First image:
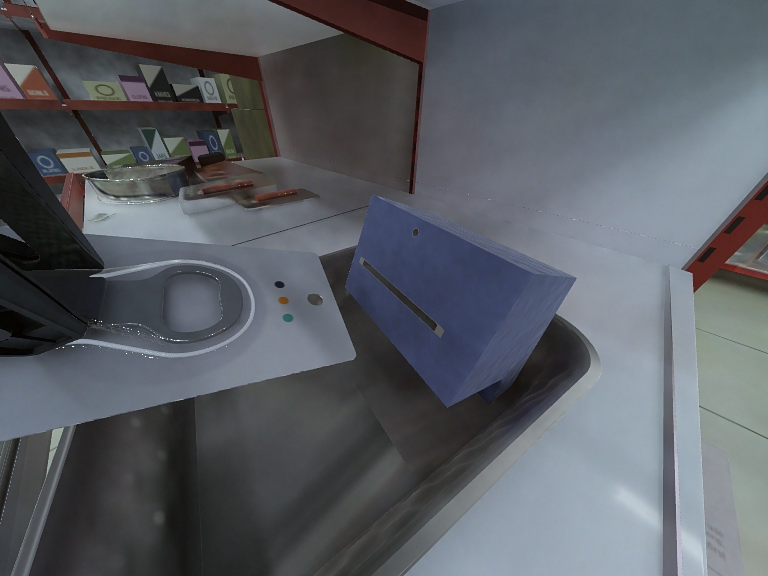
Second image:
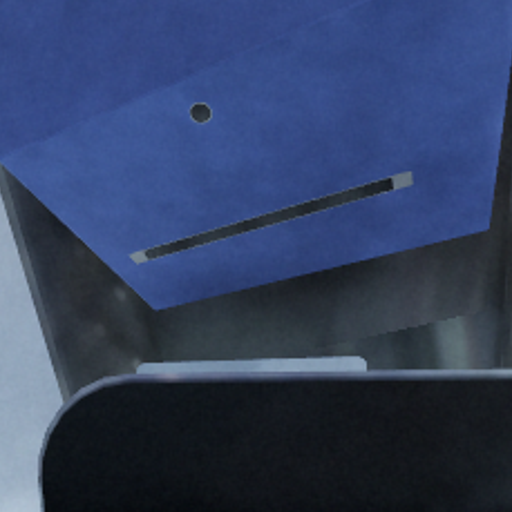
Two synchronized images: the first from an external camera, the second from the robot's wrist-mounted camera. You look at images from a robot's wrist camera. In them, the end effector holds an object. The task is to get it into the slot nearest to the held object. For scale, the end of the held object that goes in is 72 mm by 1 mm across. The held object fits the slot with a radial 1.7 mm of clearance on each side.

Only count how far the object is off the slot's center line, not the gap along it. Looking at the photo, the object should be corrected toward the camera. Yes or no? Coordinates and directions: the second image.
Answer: Yes
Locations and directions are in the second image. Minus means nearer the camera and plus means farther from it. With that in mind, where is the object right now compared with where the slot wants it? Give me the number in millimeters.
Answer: +11 mm
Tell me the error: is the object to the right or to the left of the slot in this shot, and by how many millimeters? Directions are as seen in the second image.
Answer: To the left, 2 millimeters
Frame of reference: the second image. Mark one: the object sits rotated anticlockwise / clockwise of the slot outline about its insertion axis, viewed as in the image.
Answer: clockwise
